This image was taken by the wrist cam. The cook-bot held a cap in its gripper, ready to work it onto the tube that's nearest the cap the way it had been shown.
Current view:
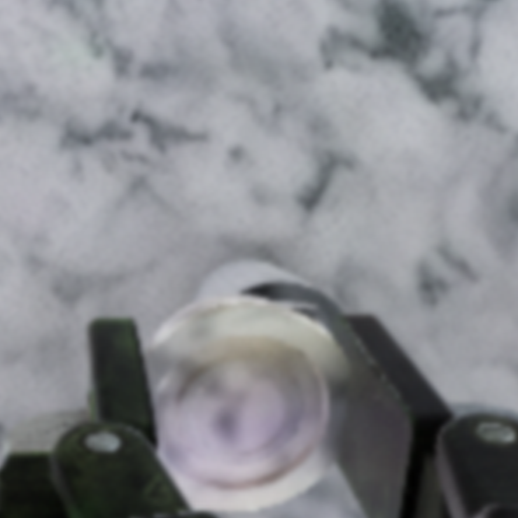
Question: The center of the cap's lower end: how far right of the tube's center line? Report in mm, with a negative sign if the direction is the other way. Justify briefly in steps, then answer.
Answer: Leading end at (228, 375), tube at (287, 372)
Gap along the axis ≈ 8.9 mm
Pushed straight on, it lands at (225, 367)
Its miss has a component of 62.3 px left
Scale that way ≈ 5.99 px/mm
Offset = 62.3 / 5.99 = 10.4 mm
Final answer: -10.4
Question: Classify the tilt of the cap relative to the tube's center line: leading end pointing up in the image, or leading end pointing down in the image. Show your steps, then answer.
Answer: Leading end at (228, 375)
10 mm back along its center line: (237, 406)
If it were straight, that would be at (232, 385)
The difference has a component of 21.1 px down in the image
At about 6.5 px/mm, that's 21.1 / 6.5 = 3.2 mm
Its tail end leans asin(3.2 / 10) = 19° that way, so its leading end points up in the image
Final answer: up
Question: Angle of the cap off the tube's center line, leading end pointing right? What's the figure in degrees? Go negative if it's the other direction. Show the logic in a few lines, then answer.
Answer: Leading end at (228, 375)
10 mm back along its center line: (237, 406)
If it were straight, that would be at (232, 385)
The difference has a component of 5.9 px right
At about 6.64 px/mm, that's 5.9 / 6.64 = 0.9 mm
Its tail end leans asin(0.9 / 10) = 5° that way, so its leading end points left
Final answer: -5
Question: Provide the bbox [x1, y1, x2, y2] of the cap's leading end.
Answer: [139, 293, 316, 451]
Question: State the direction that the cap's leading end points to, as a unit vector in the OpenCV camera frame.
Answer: [-0.02, -0.45, 0.89]
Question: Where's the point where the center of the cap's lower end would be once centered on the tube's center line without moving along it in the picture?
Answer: (293, 381)
